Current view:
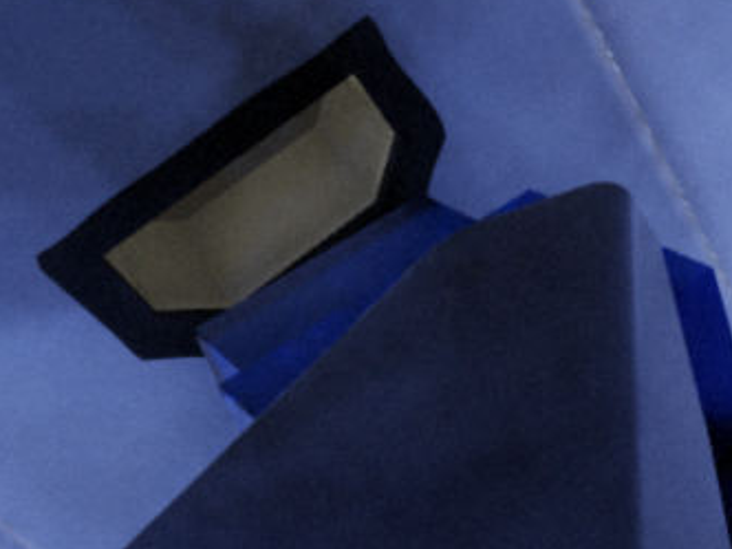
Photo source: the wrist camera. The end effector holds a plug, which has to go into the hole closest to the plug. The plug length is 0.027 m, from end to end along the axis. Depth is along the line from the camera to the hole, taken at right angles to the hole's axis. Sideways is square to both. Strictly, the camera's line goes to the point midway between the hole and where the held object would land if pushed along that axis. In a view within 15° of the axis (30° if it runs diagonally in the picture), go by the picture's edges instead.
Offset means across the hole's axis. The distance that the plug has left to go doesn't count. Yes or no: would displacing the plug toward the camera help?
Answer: Yes
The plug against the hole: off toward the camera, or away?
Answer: away
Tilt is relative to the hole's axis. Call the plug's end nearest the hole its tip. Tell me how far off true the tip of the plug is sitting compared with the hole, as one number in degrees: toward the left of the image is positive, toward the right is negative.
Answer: 12°
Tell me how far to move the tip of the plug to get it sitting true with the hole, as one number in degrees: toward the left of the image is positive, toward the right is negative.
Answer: -12°
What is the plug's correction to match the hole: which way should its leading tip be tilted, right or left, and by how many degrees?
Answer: Right, 12 degrees
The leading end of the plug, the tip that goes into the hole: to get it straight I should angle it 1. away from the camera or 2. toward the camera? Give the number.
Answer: 2
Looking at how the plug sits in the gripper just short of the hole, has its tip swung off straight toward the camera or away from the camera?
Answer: Its tip has swung 11° away from the camera.
